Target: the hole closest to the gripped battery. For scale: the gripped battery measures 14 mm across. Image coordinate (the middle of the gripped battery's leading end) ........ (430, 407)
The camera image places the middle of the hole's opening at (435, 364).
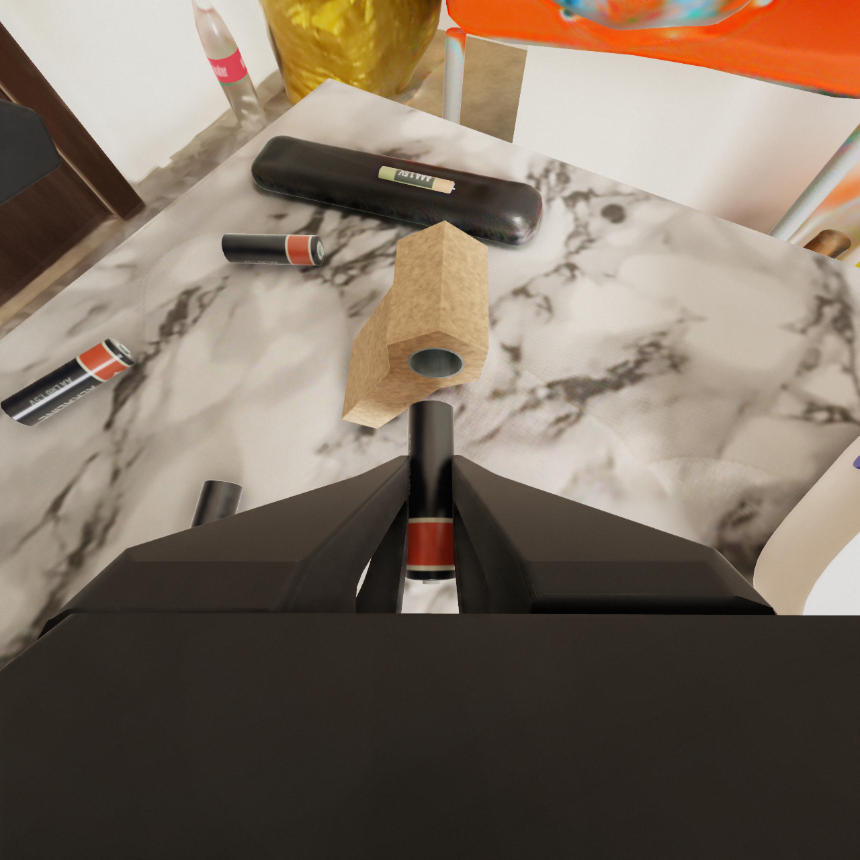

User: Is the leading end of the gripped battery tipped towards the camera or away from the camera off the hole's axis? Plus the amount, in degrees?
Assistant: Towards, 4°

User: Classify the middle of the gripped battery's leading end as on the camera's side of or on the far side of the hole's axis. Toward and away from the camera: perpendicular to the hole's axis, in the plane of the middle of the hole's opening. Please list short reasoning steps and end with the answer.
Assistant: Leading end at (430, 407), hole at (435, 364)
Gap along the axis ≈ 10.2 mm
Pushed straight in, it lands at (432, 378)
Its miss has a component of 14.7 px away from the camera
Scale that way ≈ 1.68 px/mm
Offset = 14.7 / 1.68 = 8.8 mm
=> Far side

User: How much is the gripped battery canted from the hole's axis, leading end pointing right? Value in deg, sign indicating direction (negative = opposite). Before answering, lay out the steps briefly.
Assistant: Leading end at (430, 407)
50 mm back along its center line: (431, 583)
If it were straight, that would be at (420, 583)
The difference has a component of 10.7 px right
At about 3.82 px/mm, that's 10.7 / 3.82 = 2.8 mm
Its back end leans asin(2.8 / 50) = 3° that way, so its leading end points left
=> -3

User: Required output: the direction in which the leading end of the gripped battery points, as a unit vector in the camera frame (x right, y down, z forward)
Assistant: [0.00, -0.95, 0.30]
